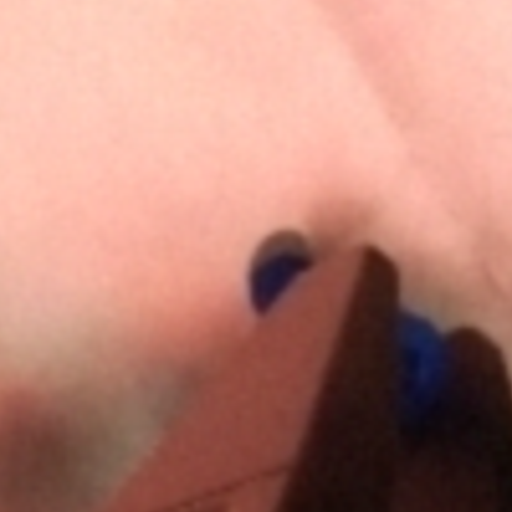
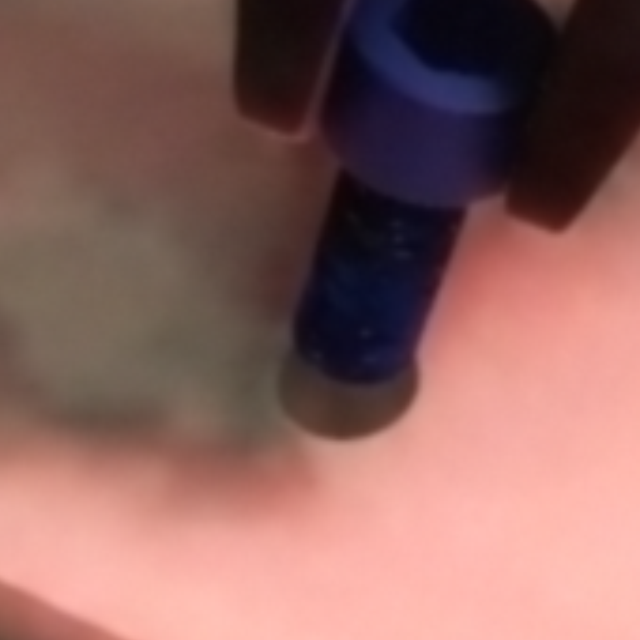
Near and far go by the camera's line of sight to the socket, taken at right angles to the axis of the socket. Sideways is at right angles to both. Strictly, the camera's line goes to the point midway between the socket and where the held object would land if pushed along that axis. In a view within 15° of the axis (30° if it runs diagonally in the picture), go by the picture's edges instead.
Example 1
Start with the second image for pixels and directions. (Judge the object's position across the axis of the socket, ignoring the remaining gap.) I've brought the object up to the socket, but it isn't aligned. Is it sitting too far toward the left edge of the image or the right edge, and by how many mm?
The right edge, 0.7 mm
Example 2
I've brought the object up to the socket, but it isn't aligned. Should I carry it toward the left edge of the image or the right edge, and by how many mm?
The left edge, 0.7 mm
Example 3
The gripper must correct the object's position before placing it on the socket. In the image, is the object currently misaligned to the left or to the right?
To the right
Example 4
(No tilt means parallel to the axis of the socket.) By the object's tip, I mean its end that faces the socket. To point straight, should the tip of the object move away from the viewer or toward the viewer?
away
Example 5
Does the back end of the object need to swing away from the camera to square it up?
No
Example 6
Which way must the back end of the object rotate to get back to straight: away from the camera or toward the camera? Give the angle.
Toward the camera, 2°
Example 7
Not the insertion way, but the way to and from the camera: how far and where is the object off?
1.7 mm too far from the camera
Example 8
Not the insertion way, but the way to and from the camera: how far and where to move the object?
1.7 mm closer to the camera
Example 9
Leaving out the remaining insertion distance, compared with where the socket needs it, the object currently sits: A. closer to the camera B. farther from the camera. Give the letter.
B
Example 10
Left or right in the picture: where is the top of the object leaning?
Right
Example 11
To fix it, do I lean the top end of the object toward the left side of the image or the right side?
Left side
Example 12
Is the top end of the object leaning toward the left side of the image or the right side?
Right side
